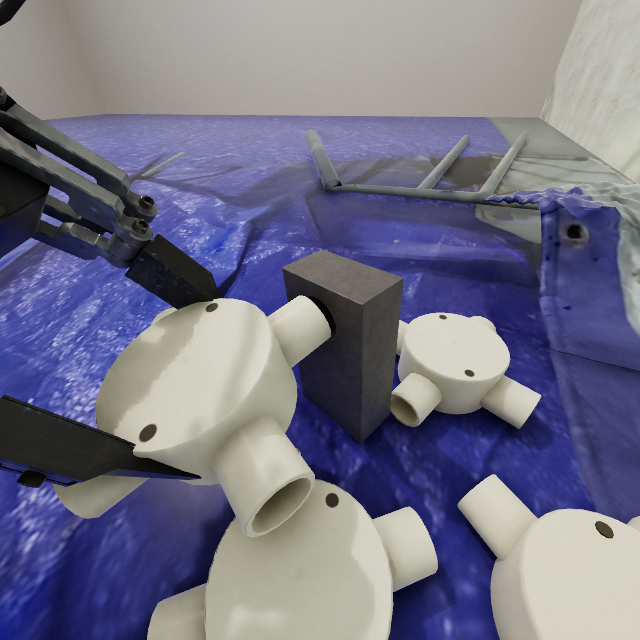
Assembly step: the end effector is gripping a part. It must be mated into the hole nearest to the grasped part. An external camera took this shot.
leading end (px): (314, 316)
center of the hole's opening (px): (318, 319)
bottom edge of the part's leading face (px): (329, 337)
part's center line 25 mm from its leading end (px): (271, 347)
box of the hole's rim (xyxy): [301, 296, 336, 341]
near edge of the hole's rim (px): (330, 311)
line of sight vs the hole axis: 59°
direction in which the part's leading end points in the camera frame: [0.76, -0.57, 0.31]
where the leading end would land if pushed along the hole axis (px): (322, 312)
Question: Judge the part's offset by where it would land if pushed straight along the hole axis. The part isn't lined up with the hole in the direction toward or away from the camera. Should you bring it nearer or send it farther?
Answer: Farther
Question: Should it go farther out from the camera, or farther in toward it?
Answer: Farther out from the camera, 7 mm.
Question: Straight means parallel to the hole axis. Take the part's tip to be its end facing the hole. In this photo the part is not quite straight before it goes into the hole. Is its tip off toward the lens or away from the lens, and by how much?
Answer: Toward the lens, 13°
